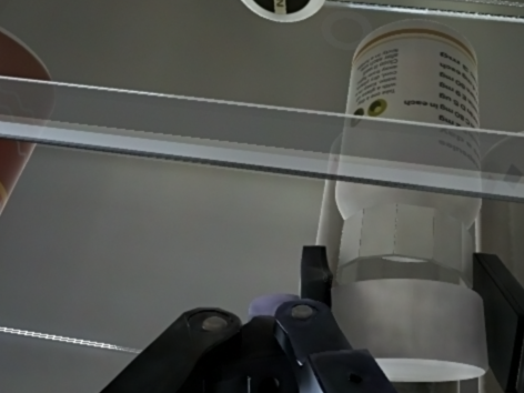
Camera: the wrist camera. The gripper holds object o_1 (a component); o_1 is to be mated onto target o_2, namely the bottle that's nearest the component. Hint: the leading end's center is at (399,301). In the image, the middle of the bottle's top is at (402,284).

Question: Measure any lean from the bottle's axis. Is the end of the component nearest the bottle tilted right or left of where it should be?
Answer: left
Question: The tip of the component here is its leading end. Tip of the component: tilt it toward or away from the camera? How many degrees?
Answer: Away, 6°
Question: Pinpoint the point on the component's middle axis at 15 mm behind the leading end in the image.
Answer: (401,357)
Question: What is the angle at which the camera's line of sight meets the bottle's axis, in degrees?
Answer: 68°
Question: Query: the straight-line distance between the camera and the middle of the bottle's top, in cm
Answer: 16.6 cm
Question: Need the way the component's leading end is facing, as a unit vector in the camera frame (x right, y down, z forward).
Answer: [0.05, -0.88, 0.46]
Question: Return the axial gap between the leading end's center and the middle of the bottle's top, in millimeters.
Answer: 5.0 mm
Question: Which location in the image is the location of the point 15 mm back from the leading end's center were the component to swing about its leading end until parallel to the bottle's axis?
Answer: (396,355)
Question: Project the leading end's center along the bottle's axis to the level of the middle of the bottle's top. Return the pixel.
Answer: (400,284)
